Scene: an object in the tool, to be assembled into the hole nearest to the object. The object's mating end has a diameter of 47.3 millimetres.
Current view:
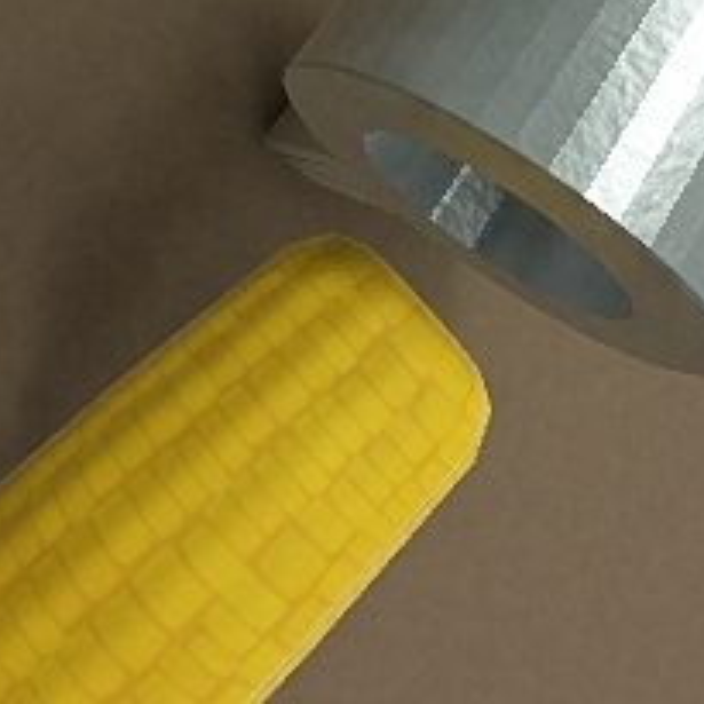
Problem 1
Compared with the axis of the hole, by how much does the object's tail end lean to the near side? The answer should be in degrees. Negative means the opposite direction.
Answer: -2.9

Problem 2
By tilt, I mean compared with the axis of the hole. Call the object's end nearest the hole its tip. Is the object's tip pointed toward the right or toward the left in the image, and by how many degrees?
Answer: Toward the right, 13.4°

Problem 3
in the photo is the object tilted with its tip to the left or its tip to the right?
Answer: right

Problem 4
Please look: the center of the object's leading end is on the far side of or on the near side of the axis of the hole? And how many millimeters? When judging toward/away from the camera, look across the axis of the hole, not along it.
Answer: Unclear from this view: somewhere between 2.0 mm to the near side and 9.0 mm to the far side. I'd look again from closer, or from another side.

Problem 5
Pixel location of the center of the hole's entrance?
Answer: (492, 227)

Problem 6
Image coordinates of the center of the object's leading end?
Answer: (423, 307)

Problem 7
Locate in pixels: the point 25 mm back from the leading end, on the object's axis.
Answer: (306, 419)

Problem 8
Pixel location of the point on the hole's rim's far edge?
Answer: (475, 252)

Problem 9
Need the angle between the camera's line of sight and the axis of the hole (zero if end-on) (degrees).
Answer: 77.6

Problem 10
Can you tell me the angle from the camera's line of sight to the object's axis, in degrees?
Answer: 86.1

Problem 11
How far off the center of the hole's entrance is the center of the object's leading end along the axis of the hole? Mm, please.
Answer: 16.4 mm

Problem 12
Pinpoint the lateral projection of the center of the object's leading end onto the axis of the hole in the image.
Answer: (437, 312)

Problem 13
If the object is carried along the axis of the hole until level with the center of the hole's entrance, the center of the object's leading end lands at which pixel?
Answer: (477, 224)
